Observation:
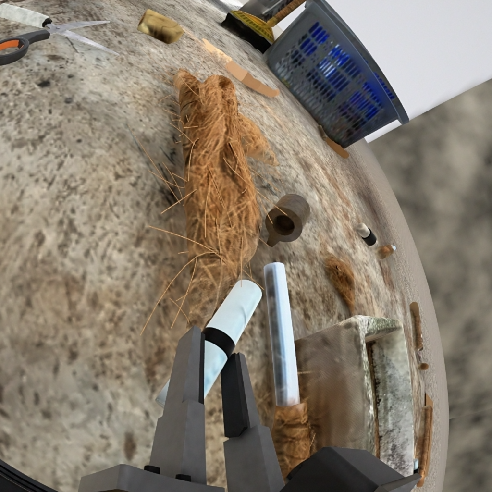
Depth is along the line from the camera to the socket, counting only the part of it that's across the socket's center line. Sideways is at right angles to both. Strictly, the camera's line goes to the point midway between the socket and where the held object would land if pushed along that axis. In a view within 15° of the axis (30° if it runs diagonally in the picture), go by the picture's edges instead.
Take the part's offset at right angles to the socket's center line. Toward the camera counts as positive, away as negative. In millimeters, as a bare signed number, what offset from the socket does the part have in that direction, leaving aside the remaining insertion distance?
-2.0
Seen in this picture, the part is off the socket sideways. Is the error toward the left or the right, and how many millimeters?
Toward the right, 4.7 mm
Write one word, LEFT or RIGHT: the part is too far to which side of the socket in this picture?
RIGHT
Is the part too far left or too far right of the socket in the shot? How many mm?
Right, 4.7 mm
